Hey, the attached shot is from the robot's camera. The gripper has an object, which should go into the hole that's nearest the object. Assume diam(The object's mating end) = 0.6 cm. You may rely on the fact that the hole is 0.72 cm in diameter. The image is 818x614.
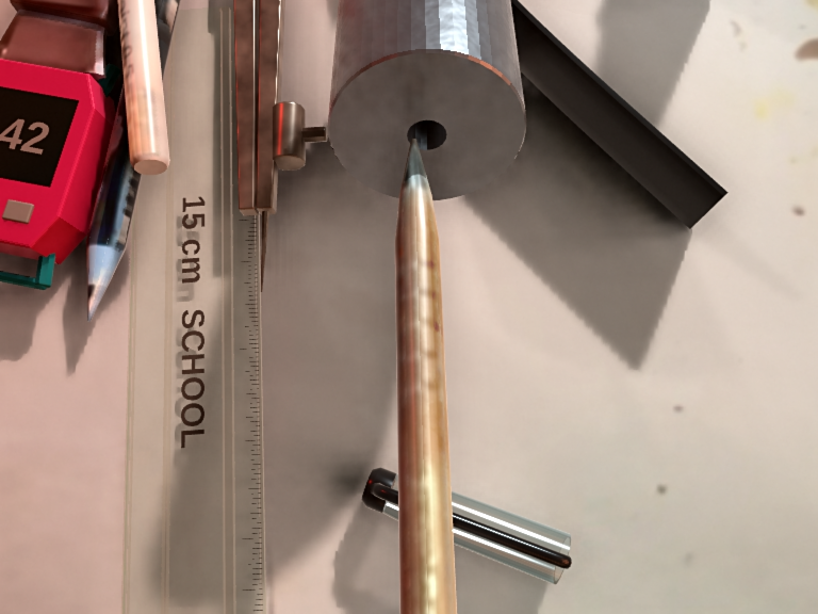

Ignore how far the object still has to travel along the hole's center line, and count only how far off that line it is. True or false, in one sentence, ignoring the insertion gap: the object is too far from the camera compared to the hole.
False, it is not too far from the camera.

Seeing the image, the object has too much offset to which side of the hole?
The left

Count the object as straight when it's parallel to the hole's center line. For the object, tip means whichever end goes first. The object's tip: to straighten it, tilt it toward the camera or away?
Away, by 7°.
